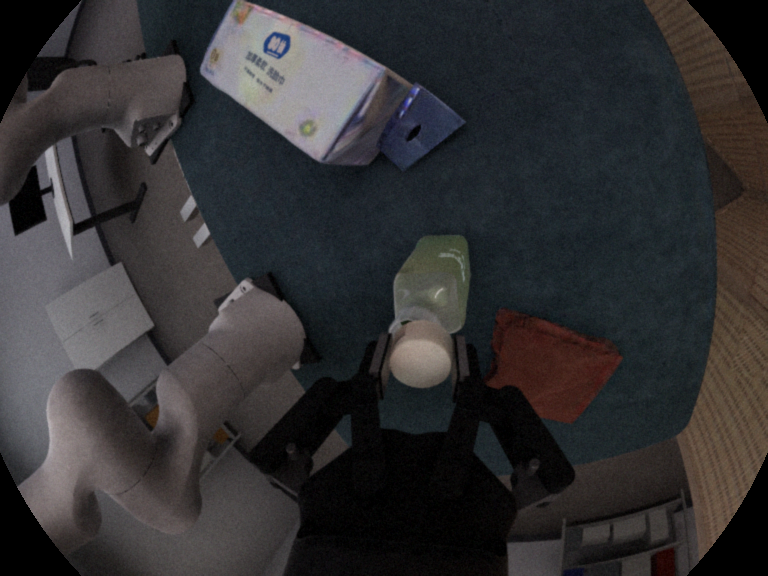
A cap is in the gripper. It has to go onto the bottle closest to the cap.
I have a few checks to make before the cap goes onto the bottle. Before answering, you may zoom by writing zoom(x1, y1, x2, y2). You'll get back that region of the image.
zoom(350, 270, 470, 390)
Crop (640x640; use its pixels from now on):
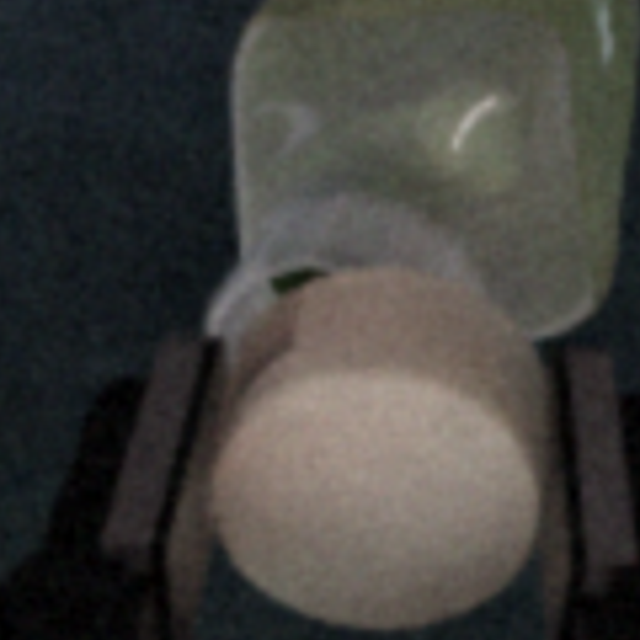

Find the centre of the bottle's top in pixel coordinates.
[331, 372]

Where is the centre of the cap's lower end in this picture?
[386, 405]

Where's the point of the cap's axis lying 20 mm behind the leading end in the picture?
[373, 512]

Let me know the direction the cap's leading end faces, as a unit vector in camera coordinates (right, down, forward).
[0.18, -0.41, 0.89]

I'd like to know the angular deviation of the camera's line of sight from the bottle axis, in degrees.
40 degrees

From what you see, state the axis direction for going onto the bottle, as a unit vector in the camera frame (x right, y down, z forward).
[0.36, -0.44, 0.82]

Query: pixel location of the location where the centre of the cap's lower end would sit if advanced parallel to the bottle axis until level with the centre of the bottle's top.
[394, 386]

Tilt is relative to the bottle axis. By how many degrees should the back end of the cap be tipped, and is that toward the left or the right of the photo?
9°, toward the left.

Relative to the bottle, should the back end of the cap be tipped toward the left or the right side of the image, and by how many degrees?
Toward the left side, 9 degrees

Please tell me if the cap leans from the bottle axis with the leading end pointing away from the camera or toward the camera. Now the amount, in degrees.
Away, 6 degrees

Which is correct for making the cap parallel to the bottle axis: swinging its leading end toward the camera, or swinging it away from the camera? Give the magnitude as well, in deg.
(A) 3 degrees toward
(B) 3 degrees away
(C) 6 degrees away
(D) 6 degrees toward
D

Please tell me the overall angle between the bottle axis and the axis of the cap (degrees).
11 degrees
